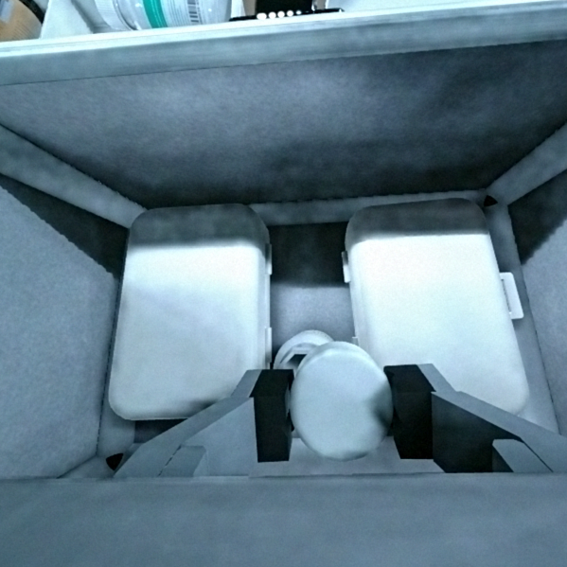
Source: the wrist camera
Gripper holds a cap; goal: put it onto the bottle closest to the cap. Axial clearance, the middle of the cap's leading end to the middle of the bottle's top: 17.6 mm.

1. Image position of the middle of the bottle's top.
x=304, y=380
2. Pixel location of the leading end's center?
x=338, y=387
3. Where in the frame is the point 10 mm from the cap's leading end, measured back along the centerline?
x=340, y=398
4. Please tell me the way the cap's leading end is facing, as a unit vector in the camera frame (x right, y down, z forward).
[0.02, 0.19, 0.98]
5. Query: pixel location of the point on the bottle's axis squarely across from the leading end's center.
x=299, y=393
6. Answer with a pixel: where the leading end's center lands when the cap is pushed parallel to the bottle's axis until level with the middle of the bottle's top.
x=336, y=375
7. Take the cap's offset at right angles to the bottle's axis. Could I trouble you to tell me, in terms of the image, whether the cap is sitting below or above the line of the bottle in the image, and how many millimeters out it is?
Above, 1.9 mm
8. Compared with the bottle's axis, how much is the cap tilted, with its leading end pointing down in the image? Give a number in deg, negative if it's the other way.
-2.8
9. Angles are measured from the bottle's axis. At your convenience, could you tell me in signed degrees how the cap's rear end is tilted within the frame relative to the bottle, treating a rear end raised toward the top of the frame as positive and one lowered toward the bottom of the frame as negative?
-2.8°
